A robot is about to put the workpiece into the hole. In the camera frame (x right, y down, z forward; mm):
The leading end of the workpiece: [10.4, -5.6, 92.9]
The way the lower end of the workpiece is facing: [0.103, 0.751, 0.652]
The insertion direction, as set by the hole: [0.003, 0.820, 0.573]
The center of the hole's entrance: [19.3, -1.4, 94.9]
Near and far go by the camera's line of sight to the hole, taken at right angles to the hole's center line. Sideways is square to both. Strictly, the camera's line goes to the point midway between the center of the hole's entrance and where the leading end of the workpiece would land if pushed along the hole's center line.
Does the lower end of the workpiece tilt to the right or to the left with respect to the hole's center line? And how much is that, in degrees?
4.6° right

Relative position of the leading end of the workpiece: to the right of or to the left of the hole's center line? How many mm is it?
8.9 mm left

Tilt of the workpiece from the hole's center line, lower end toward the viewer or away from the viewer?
away
